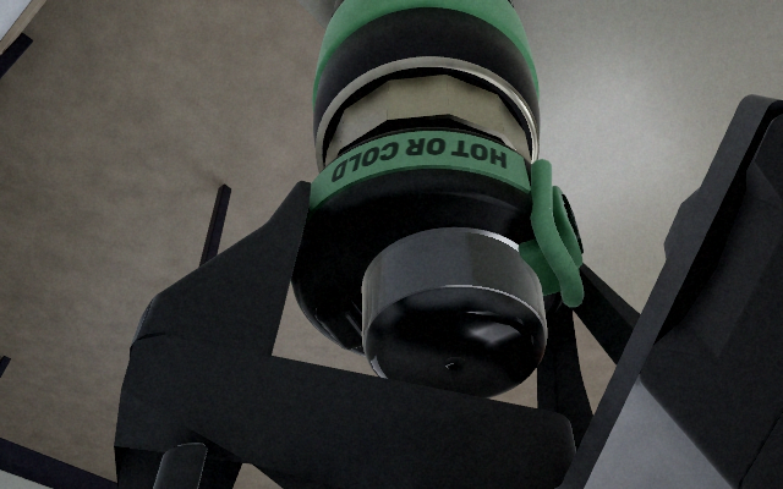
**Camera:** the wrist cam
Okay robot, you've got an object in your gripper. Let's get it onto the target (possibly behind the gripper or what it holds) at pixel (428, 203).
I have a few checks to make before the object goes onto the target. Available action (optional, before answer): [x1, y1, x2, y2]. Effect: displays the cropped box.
[240, 10, 690, 460]
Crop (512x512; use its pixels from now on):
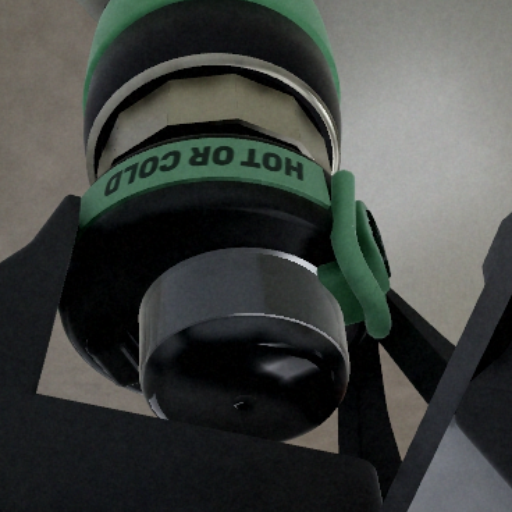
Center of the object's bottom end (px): (213, 251)
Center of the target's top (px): (214, 220)
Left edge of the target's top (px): (94, 225)
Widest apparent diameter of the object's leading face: 289 px
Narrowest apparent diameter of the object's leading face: 210 px
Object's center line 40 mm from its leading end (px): (217, 380)
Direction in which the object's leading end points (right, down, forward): [0.02, -0.70, 0.71]
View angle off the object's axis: 44°
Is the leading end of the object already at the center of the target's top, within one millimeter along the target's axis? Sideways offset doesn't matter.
No
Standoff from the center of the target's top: 15.8 mm
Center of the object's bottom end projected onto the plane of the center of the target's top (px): (211, 210)
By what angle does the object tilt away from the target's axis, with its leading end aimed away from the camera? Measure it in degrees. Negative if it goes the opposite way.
0
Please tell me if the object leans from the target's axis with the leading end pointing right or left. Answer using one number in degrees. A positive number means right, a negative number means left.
0
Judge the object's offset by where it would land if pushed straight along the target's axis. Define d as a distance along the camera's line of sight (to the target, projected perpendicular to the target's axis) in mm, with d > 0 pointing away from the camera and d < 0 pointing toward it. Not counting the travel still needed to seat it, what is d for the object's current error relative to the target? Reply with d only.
-3.8
